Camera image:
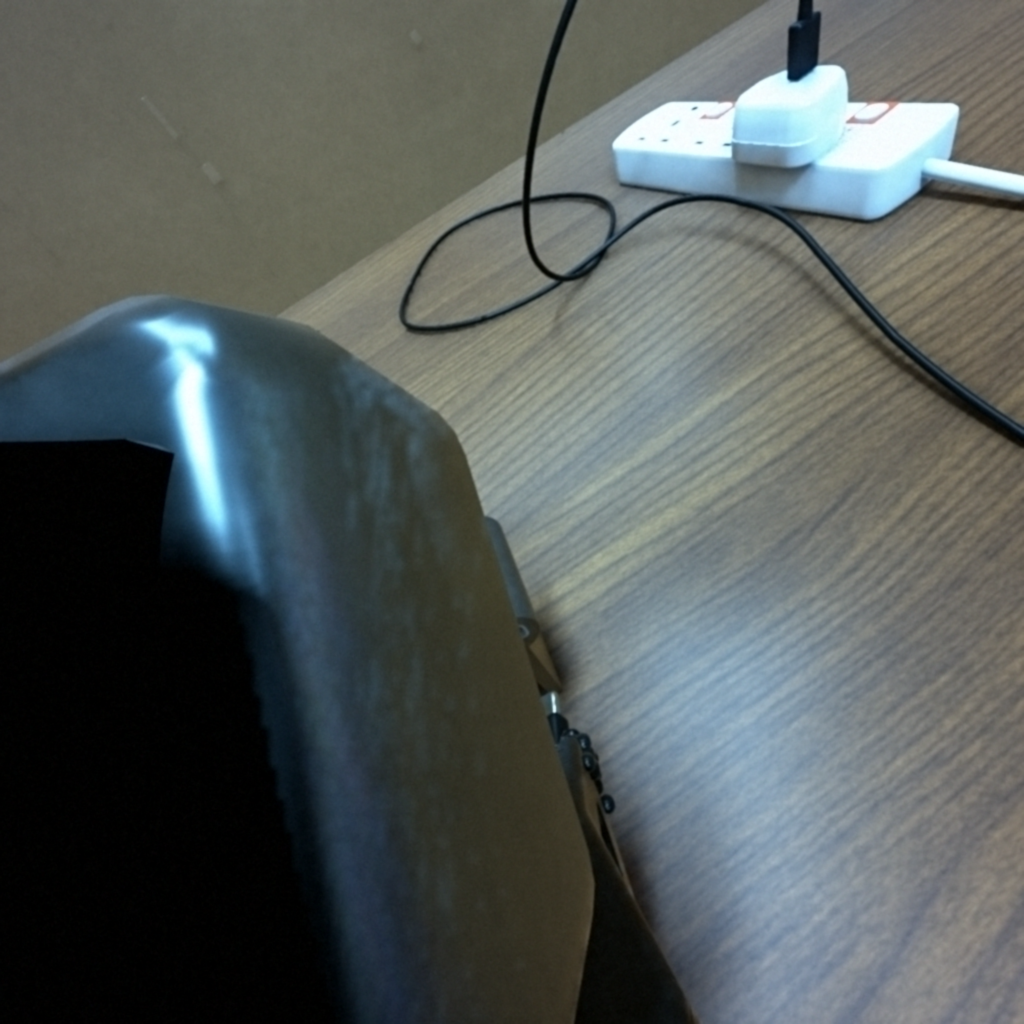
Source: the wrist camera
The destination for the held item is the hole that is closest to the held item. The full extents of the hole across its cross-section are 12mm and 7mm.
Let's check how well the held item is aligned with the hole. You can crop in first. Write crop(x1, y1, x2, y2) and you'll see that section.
crop(460, 630, 580, 750)
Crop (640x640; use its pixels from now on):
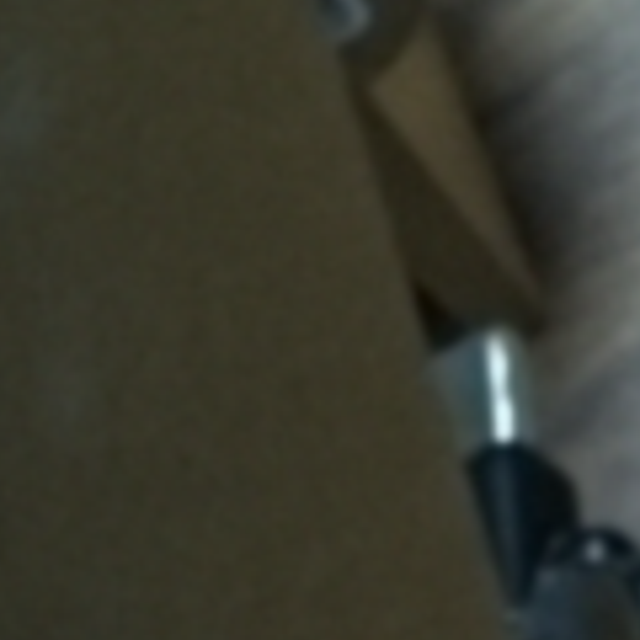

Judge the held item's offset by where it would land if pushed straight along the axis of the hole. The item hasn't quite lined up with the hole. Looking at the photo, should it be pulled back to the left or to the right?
It should be pulled back to the left.

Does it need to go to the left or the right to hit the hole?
left

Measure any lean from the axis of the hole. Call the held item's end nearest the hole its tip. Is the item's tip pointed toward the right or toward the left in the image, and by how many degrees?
Toward the right, 13.5°

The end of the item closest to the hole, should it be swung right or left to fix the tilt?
It should be swung left.

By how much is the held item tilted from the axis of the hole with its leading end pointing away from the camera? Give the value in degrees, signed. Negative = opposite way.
13.4

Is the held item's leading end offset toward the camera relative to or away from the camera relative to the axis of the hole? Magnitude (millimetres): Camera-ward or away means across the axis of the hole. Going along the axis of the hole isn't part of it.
away, 5.4 mm

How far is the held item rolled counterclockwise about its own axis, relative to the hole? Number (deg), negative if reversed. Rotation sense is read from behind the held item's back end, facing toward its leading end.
18.5

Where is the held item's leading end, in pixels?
(453, 356)

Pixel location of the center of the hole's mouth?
(244, 48)

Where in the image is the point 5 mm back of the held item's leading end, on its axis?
(459, 442)

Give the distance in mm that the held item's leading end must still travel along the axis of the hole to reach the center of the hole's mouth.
17.8 mm

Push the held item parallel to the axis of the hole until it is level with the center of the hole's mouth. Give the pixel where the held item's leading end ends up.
(347, 63)

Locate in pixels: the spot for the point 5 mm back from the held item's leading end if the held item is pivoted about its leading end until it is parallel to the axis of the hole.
(486, 447)
